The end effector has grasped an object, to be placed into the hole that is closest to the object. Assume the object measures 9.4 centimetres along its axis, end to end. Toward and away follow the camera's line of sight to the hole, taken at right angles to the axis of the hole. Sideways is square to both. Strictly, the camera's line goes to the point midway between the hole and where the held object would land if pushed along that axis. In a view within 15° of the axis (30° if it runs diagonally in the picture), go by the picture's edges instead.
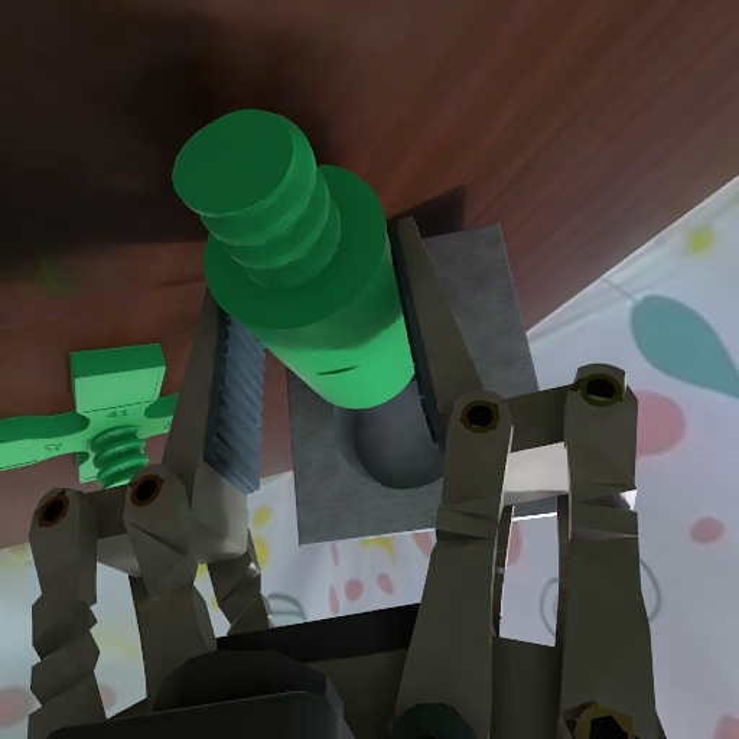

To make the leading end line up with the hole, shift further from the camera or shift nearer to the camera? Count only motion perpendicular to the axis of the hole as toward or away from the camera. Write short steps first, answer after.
Leading end at (360, 350), hole at (401, 416)
Gap along the axis ≈ 1.8 mm
Pushed straight in, it lands at (361, 351)
Its miss has a component of 75.9 px further from the camera
Scale that way ≈ 2.79 px/mm
Offset = 75.9 / 2.79 = 27.2 mm
=> nearer

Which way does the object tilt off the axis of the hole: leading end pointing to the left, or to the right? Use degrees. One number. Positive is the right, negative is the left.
1

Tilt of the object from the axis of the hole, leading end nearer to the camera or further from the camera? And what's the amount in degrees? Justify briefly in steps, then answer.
If it were straight, the object would be seen about 21° from end-on
It's seen about 25° from end-on
Its rear end leans 25 - 21 = 4° further from the camera, so its leading end points nearer to the camera
=> nearer, 4°

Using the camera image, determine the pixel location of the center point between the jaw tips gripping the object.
(321, 276)

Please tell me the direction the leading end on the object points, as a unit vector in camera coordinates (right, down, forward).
[0.21, 0.32, 0.92]

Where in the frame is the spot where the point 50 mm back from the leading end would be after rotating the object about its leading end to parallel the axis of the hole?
(323, 286)
